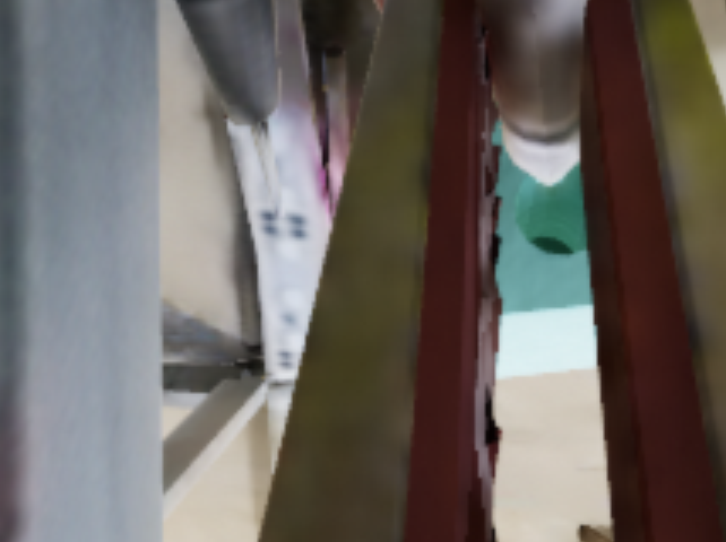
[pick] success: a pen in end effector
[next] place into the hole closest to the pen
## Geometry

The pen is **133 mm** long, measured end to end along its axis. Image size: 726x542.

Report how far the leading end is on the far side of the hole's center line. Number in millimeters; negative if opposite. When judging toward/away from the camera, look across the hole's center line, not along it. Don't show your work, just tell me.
1
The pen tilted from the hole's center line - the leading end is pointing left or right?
right
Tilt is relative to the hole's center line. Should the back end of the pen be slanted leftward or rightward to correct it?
It should be slanted rightward.
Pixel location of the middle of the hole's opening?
[562, 207]
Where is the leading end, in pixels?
[549, 176]
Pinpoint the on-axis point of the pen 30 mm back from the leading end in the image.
[537, 40]
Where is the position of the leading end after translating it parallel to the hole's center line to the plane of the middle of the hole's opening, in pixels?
[545, 193]
